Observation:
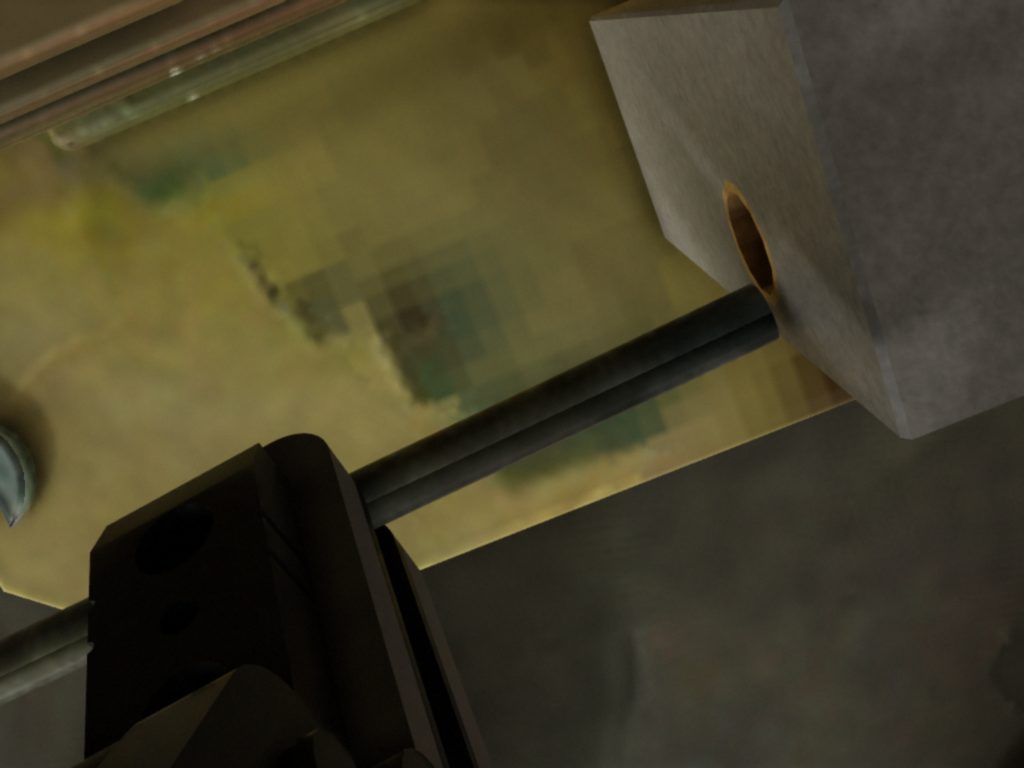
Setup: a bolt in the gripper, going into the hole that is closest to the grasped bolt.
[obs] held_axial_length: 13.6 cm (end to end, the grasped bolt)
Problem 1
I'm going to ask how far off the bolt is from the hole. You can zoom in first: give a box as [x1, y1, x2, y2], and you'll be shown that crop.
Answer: [400, 50, 910, 560]
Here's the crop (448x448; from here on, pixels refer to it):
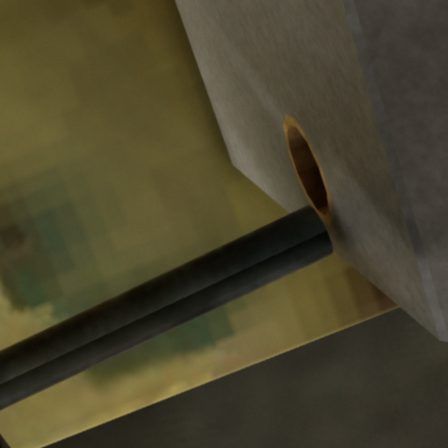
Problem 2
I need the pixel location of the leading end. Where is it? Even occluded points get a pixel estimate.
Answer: (320, 229)
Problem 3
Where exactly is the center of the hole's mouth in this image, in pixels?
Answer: (307, 170)
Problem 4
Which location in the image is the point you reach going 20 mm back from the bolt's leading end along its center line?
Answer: (147, 311)
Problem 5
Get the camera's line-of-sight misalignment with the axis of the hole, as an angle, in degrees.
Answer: 77.7
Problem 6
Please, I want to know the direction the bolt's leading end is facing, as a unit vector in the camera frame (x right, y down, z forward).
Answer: [0.90, -0.43, -0.04]
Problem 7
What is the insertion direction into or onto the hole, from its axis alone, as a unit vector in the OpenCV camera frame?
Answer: [0.92, -0.38, -0.05]
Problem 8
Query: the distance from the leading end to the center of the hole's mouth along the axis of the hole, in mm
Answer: 1.7
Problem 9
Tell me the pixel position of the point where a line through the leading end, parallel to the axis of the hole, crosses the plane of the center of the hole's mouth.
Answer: (334, 223)
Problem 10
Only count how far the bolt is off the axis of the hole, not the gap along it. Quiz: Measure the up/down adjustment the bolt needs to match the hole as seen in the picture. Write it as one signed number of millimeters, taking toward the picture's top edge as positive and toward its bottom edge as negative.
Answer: +6.4 mm
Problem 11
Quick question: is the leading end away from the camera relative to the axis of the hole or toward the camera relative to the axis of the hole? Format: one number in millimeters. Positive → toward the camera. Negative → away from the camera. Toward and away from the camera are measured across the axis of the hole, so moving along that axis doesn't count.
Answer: 2.4
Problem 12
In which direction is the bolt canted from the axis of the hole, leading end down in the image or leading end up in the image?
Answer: Up
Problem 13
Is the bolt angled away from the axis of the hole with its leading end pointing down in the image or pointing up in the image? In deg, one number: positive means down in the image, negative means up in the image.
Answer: -3.3
